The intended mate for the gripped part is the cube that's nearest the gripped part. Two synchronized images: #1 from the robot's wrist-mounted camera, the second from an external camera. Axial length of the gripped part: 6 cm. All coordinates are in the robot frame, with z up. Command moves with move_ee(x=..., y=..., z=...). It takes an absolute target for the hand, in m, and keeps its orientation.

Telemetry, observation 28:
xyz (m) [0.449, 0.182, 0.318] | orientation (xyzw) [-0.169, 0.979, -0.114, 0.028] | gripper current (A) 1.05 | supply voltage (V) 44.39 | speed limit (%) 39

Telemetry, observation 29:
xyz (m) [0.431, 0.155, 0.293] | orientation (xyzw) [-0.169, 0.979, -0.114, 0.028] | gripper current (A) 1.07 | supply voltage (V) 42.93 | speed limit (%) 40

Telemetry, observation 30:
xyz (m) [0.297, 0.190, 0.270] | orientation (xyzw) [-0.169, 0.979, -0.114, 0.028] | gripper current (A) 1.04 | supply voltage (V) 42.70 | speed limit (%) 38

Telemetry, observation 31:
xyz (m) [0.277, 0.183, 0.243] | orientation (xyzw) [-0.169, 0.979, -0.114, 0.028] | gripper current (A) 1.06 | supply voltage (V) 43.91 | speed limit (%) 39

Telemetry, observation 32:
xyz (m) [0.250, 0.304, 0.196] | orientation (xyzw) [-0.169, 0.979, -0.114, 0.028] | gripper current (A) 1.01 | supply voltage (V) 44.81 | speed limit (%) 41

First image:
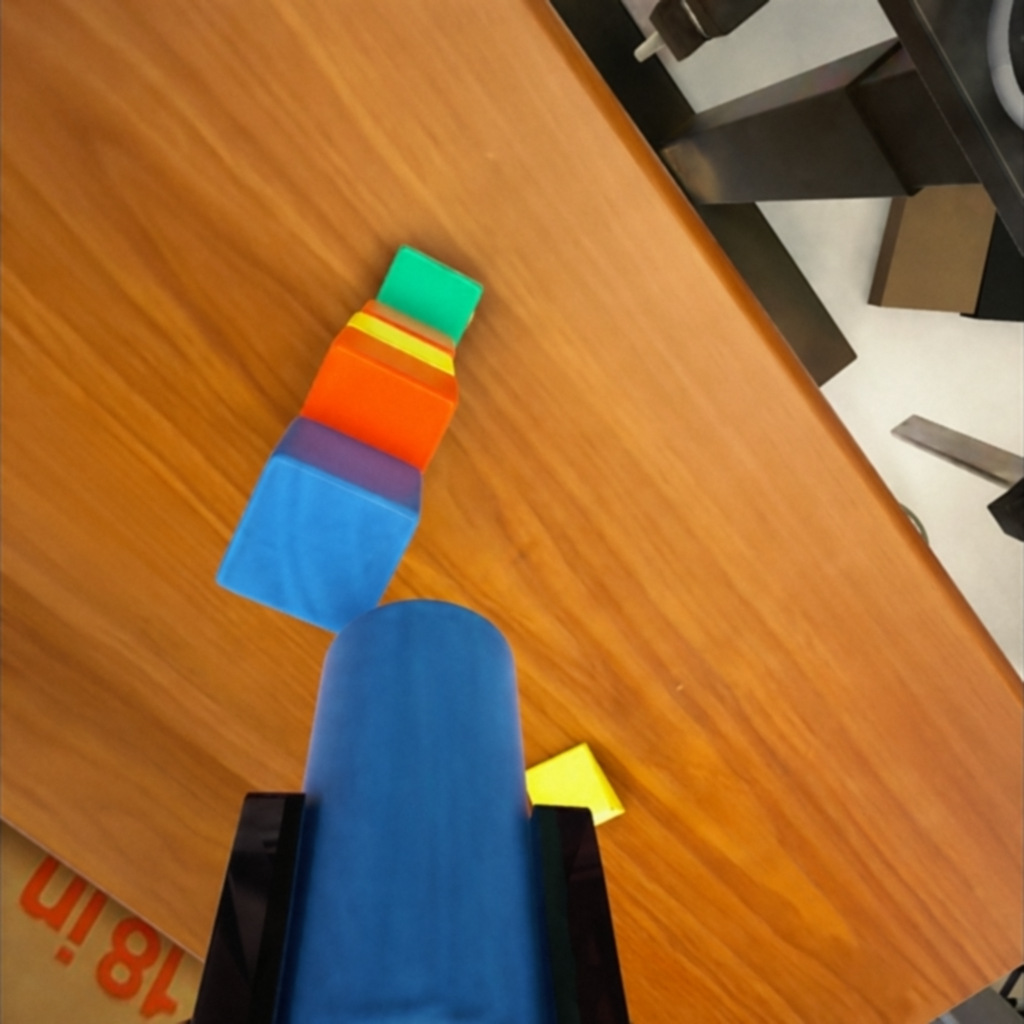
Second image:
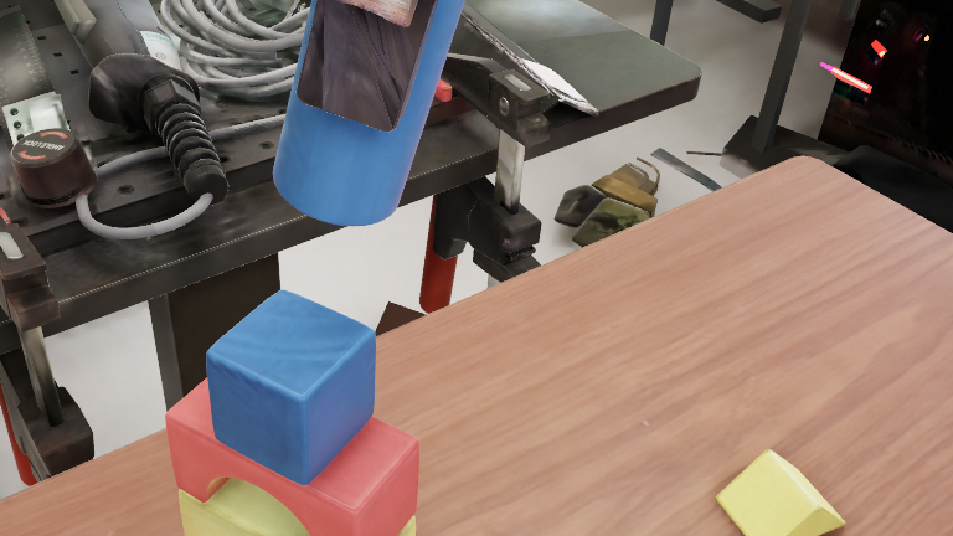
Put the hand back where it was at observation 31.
move_ee(x=0.277, y=0.183, z=0.243)
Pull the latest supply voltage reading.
44.81 V
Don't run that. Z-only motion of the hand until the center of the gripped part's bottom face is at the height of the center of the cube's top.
move_ee(x=0.250, y=0.304, z=0.165)
